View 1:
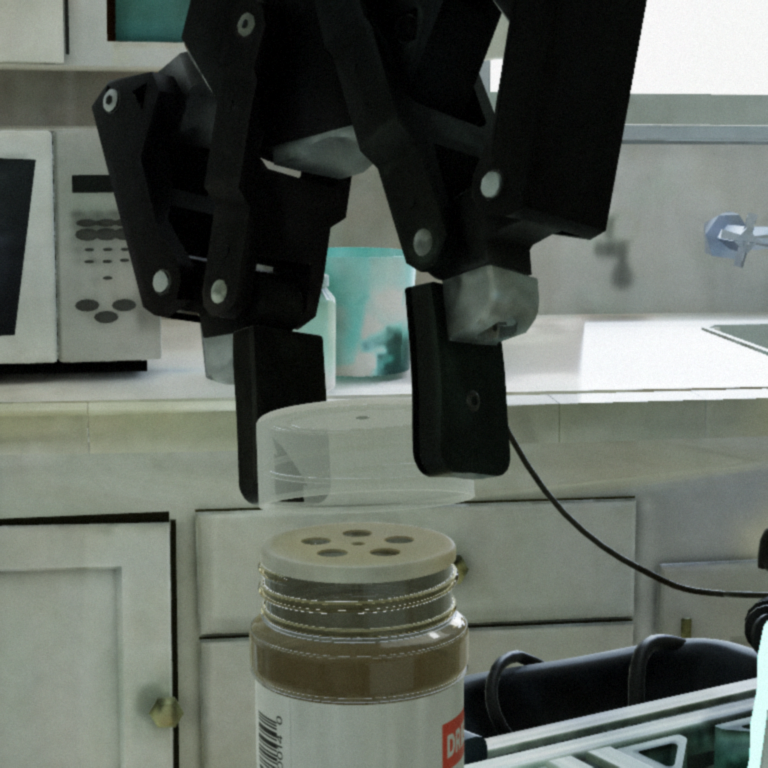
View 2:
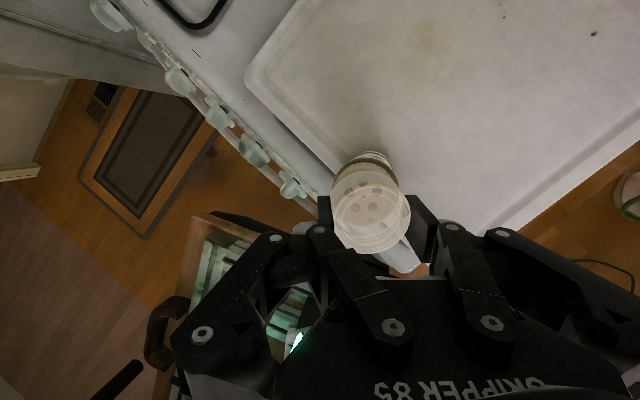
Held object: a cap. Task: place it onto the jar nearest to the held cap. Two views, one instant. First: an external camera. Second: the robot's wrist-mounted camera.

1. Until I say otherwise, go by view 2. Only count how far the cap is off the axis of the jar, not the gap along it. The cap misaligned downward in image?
Yes
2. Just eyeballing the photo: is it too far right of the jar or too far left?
It's too far right.
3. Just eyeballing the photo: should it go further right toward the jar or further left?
It should go further left.
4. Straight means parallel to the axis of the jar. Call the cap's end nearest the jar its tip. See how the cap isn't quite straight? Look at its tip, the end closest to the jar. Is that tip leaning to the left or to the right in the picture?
Left
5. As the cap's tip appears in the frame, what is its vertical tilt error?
Tip tilted up
